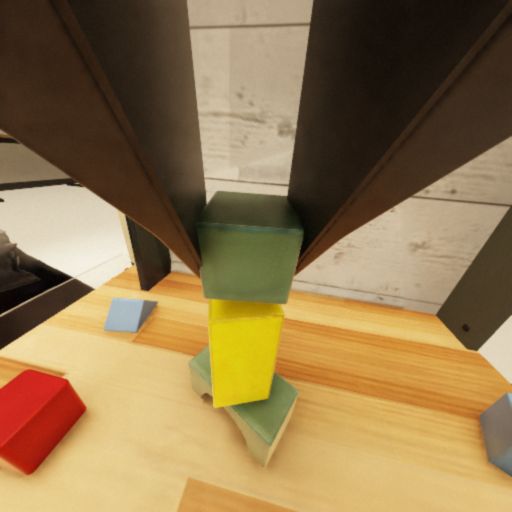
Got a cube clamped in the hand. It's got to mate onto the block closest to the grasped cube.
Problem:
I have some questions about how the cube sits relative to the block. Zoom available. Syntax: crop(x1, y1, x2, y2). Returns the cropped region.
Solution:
crop(150, 130, 360, 340)
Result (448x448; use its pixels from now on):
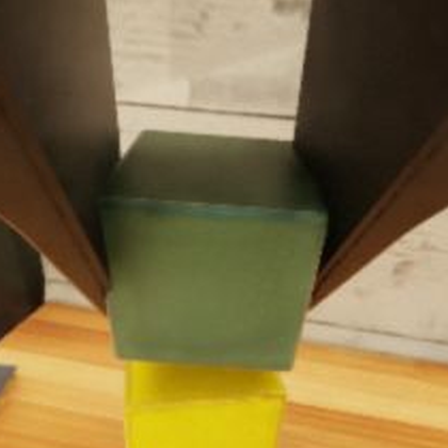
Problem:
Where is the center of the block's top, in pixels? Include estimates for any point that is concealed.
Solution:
(199, 347)
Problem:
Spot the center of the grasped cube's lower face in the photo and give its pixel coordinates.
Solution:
(209, 310)
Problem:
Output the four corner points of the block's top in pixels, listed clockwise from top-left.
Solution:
(128, 310), (251, 305), (289, 393), (122, 408)
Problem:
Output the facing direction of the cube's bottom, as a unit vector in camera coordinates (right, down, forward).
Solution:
[-0.07, 0.81, 0.58]
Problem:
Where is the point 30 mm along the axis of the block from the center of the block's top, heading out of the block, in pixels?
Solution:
(205, 203)
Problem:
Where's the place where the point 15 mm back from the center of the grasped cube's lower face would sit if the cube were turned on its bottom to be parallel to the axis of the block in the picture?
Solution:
(213, 237)
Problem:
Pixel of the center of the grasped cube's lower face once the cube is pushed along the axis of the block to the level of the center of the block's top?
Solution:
(207, 346)
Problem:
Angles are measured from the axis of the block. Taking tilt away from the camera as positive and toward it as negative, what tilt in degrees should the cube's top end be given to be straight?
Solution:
+7.7°
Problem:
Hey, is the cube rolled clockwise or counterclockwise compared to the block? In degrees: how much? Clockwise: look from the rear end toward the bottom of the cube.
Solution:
Clockwise, 12.0 degrees
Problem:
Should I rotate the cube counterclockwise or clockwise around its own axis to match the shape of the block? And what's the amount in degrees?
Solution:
Counterclockwise, 12.0 degrees
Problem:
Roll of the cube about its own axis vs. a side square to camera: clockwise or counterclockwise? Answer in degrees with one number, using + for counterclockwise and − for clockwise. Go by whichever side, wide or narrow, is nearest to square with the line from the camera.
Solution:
-1.9
